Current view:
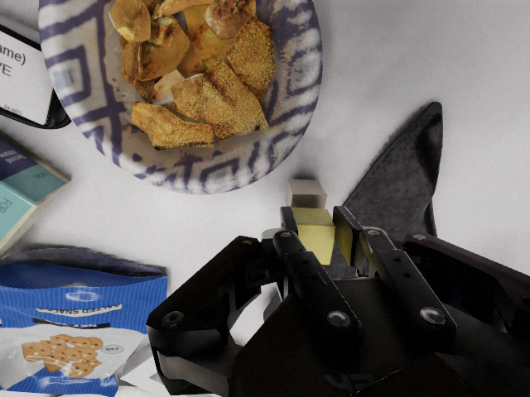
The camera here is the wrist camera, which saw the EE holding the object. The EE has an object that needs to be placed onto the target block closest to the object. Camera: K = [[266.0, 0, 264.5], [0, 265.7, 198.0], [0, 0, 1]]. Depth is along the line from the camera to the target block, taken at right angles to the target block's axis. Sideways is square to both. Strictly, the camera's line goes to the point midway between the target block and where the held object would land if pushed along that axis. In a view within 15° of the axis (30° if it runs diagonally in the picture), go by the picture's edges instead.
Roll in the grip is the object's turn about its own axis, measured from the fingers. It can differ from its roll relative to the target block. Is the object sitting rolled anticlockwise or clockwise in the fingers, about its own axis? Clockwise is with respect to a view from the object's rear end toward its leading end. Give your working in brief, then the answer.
Across its leading end, its midline runs from [285, 224] to [324, 226]
Square in the fingers, that would run from [284, 226] to [324, 225]
So it's rolled about 6° clockwise
=> clockwise
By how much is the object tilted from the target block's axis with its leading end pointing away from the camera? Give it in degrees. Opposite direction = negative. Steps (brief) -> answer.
Leading end at [304, 225]
20 mm back along its center line: [310, 238]
If it were straight, that would be at [311, 242]
The difference has a component of 3.3 px nearer to the camera
At about 1.19 px/mm, that's 3.3 / 1.19 = 2.8 mm
Its rear end leans asin(2.8 / 20) = 8° that way, so its leading end points further from the camera
=> 8
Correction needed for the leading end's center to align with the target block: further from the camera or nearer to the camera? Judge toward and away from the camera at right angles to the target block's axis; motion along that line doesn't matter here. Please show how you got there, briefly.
Leading end at [304, 225], target block at [308, 207]
Gap along the axis ≈ 12.9 mm
Pushed straight on, it lands at [301, 216]
Its miss has a component of 6.5 px further from the camera
Scale that way ≈ 1.09 px/mm
Offset = 6.5 / 1.09 = 6.0 mm
=> nearer
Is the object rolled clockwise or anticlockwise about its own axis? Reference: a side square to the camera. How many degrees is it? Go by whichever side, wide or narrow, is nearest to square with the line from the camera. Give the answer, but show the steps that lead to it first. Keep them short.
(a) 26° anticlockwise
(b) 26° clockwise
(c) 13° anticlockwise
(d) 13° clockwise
Across its leading end, its midline runs from [285, 224] to [324, 226]
Square to the camera, that would run from [286, 233] to [323, 218]
So it's rolled about 26° clockwise
=> b
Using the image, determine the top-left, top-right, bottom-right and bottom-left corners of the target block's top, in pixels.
[292, 193], [327, 195], [322, 219], [288, 218]
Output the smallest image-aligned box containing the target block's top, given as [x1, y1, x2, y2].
[288, 193, 327, 219]
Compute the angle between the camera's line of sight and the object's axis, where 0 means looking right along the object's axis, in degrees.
28°
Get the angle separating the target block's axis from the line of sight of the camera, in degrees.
32°
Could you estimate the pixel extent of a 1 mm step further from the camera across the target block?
1.1
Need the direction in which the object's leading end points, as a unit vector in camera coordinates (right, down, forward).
[-0.03, -0.34, 0.94]
